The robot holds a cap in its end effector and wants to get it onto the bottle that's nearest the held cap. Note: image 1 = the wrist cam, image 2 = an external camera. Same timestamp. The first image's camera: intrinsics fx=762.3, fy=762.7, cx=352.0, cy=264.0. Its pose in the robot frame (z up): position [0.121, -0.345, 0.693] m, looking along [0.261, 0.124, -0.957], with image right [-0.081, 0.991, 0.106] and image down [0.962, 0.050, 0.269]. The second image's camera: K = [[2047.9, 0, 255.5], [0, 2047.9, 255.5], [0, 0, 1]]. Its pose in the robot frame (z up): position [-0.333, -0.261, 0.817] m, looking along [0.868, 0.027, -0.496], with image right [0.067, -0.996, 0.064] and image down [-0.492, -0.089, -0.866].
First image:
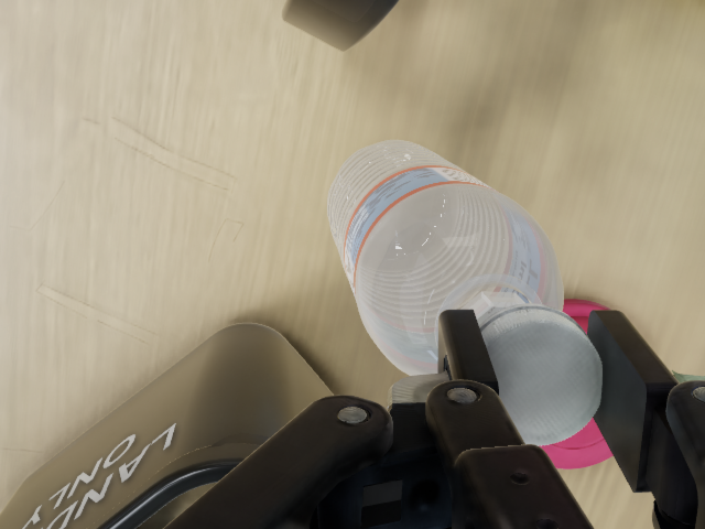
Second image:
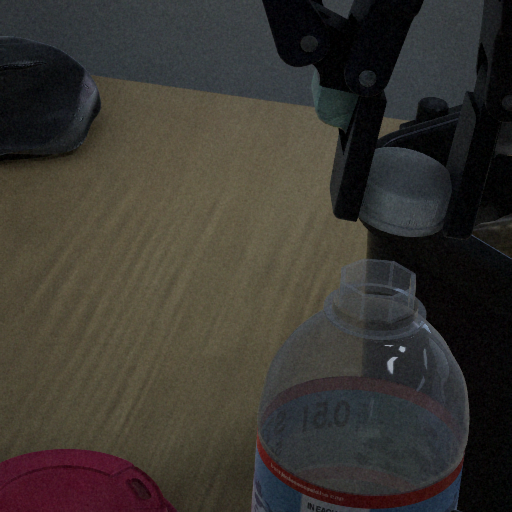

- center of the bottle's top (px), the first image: x=502, y=342
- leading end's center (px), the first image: x=527, y=366
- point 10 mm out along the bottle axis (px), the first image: x=514, y=357
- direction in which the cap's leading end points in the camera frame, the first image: [0.03, -0.19, 0.98]
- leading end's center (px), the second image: x=397, y=208
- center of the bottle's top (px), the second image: x=378, y=278
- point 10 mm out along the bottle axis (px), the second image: x=381, y=248
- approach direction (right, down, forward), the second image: [-0.06, 0.87, 0.50]
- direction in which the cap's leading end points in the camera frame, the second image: [-0.20, 0.81, 0.55]
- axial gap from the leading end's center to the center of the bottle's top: 26.2 mm
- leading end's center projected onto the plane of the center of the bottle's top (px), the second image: x=388, y=287
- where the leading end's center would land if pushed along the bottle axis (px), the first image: x=493, y=325
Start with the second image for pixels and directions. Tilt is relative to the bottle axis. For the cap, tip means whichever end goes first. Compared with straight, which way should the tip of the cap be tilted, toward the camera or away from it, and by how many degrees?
Toward the camera, 4°
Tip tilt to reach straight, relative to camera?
4° toward the camera.
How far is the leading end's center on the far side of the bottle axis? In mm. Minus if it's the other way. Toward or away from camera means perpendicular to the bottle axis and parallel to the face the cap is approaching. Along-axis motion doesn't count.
-4.5
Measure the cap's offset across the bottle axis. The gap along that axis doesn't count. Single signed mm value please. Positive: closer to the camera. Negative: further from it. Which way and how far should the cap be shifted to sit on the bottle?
-4.5
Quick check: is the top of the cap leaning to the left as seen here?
No.
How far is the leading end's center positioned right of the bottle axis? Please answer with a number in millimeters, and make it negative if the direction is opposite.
3.2
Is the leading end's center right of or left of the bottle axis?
right
